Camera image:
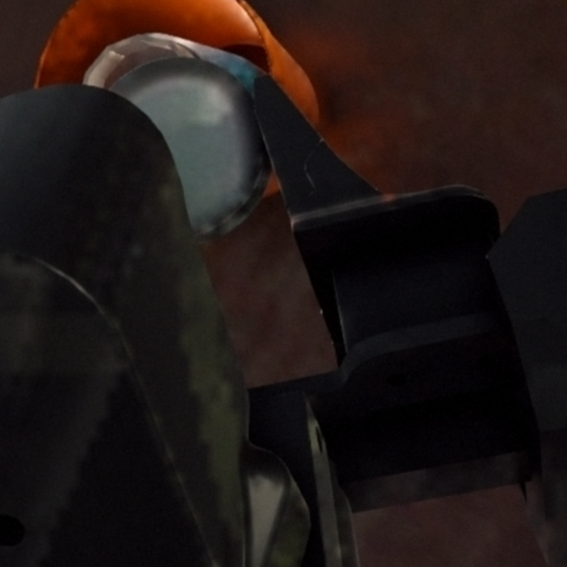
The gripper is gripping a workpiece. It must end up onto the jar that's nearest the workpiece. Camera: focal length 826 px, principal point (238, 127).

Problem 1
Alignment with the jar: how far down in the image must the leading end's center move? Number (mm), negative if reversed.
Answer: -10.6
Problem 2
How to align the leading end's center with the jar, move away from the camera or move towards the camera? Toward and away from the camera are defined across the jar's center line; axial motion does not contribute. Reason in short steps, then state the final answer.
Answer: Leading end at (185, 156), jar at (138, 102)
Gap along the axis ≈ 13.0 mm
Pushed straight on, it lands at (205, 159)
Its miss has a component of 77.1 px towards the camera
Scale that way ≈ 3.58 px/mm
Offset = 77.1 / 3.58 = 21.5 mm
Final answer: Away
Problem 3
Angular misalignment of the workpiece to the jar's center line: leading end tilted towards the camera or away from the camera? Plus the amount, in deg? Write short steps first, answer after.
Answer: Leading end at (185, 156)
10 mm back along its center line: (174, 146)
If it were straight, that would be at (168, 154)
The difference has a component of 3.9 px towards the camera
At about 4.07 px/mm, that's 3.9 / 4.07 = 1.0 mm
Its rear end leans asin(1.0 / 10) = 6° that way, so its leading end points away from the camera
Final answer: Away, 6°
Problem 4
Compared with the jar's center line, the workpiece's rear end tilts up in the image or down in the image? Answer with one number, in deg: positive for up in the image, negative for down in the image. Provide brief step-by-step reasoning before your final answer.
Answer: Leading end at (185, 156)
10 mm back along its center line: (174, 146)
If it were straight, that would be at (168, 154)
The difference has a component of 8.7 px up in the image
At about 4.44 px/mm, that's 8.7 / 4.44 = 2.0 mm
Its rear end leans asin(2.0 / 10) = 12° that way, so its leading end points down in the image
Final answer: 12
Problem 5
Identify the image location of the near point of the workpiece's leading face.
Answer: (270, 176)
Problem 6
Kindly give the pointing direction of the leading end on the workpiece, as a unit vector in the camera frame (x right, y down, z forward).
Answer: [0.19, 0.26, 0.95]
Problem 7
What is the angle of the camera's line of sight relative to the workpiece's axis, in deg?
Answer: 20°
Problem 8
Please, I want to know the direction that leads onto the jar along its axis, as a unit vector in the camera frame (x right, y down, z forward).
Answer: [0.33, 0.09, 0.94]
